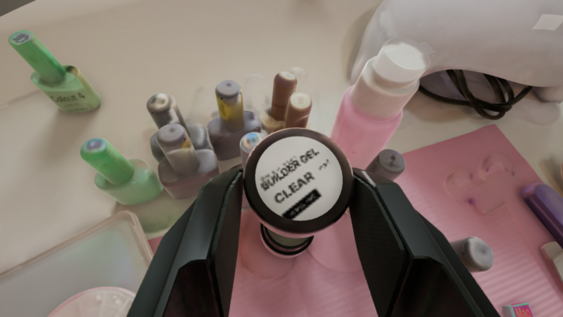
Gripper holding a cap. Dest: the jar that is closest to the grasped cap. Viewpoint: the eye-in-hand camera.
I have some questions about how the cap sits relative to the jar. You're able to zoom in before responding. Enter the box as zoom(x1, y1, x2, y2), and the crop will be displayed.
zoom(200, 110, 400, 310)
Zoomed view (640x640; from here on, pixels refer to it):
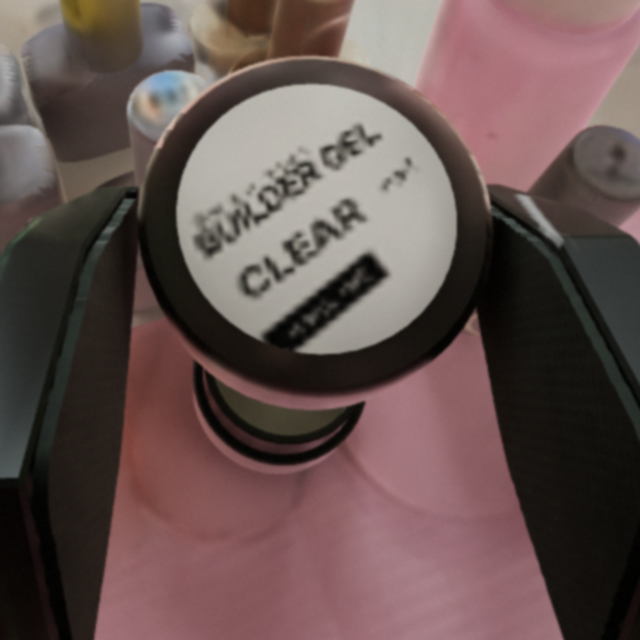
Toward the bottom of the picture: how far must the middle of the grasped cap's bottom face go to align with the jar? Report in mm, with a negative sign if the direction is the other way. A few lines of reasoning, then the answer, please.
Bottom at (307, 249), jar at (286, 357)
Gap along the axis ≈ 71.5 mm
Pushed straight on, it lands at (258, 380)
Its miss has a component of 23.2 px toward the bottom of the picture
Scale that way ≈ 5.16 px/mm
Offset = 23.2 / 5.16 = 4.5 mm
=> -4.5
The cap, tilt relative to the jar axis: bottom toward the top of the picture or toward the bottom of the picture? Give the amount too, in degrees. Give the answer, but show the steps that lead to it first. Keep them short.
Bottom at (307, 249)
10 mm back along its center line: (314, 226)
If it were straight, that would be at (319, 216)
The difference has a component of 9.9 px toward the bottom of the picture
At about 8.54 px/mm, that's 9.9 / 8.54 = 1.2 mm
Its back end leans asin(1.2 / 10) = 7° that way, so its bottom points toward the top of the picture
=> 7 degrees up
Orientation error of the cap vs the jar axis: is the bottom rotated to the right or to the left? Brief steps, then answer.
Bottom at (307, 249)
10 mm back along its center line: (314, 226)
If it were straight, that would be at (319, 216)
The difference has a component of 5.0 px to the left
At about 9.14 px/mm, that's 5.0 / 9.14 = 0.5 mm
Its back end leans asin(0.5 / 10) = 3° that way, so its bottom points to the right
=> right
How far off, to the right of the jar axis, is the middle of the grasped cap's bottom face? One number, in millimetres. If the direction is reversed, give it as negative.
-5.5
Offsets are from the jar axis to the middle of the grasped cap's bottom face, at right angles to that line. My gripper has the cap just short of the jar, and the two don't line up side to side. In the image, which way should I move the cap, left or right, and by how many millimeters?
Right, 5.5 mm
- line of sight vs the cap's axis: 15 degrees
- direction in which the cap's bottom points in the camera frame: [-0.03, 0.35, 0.94]
